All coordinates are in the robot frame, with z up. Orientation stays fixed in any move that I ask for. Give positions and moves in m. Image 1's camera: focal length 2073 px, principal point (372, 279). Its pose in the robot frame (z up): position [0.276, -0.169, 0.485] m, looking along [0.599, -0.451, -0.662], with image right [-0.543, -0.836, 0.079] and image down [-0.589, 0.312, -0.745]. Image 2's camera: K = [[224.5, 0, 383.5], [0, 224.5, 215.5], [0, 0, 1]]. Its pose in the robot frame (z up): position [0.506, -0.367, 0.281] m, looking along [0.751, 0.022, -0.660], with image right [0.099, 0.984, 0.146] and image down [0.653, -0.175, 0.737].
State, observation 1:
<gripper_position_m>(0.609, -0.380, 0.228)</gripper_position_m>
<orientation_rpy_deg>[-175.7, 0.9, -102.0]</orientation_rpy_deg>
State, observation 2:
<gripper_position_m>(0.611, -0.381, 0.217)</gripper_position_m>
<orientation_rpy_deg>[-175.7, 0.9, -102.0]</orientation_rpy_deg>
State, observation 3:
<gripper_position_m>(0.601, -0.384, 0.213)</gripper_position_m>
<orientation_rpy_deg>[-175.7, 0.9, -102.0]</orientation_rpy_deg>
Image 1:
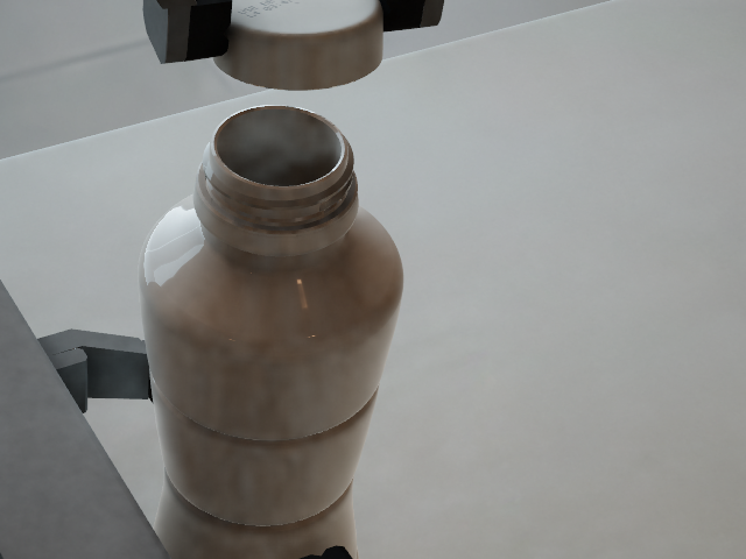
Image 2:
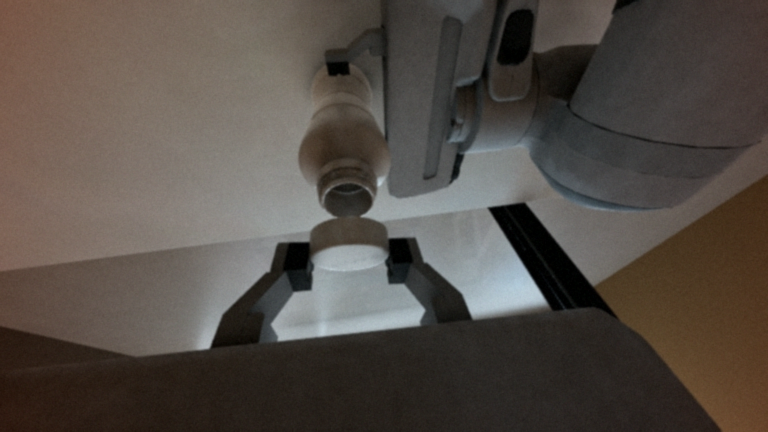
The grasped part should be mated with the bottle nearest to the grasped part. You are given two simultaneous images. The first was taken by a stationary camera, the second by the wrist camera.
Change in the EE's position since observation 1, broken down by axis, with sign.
(-0.008, -0.004, -0.015)

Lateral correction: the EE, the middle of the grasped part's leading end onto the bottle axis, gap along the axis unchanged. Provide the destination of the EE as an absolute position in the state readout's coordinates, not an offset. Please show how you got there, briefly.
Now at (0.601, -0.384, 0.213)
Move by (0.006, -0.001, 0.000)
x: 0.601 + 0.006 = 0.607
y: -0.384 - 0.001 = -0.385
z: 0.213 + 0.000 = 0.213
So: (0.607, -0.385, 0.213)
